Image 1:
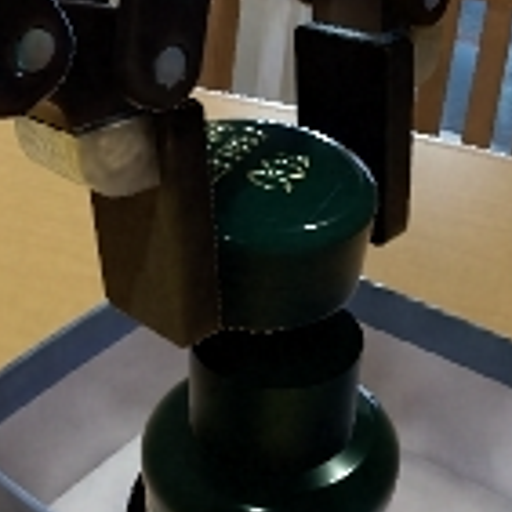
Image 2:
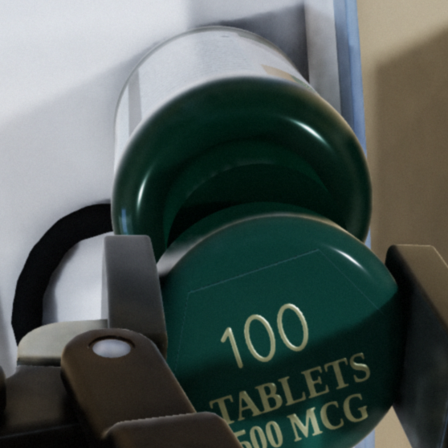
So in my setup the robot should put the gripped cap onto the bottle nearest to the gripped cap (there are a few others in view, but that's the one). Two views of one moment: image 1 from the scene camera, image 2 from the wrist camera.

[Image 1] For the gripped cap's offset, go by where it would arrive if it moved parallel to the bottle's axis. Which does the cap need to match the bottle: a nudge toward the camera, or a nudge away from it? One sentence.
It needs a nudge toward the camera.
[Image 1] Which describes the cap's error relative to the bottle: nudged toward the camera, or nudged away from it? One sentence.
It's nudged away from the camera.
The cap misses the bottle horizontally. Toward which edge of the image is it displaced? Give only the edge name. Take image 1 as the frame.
left
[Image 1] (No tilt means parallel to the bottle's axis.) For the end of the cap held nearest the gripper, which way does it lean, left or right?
right
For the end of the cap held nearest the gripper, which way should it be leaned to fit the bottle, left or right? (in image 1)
left
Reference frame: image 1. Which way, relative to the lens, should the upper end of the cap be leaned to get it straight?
Away from the lens
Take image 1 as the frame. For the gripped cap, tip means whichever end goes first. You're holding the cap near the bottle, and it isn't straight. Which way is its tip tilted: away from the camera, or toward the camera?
away
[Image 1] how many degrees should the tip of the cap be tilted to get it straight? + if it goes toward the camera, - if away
+6°
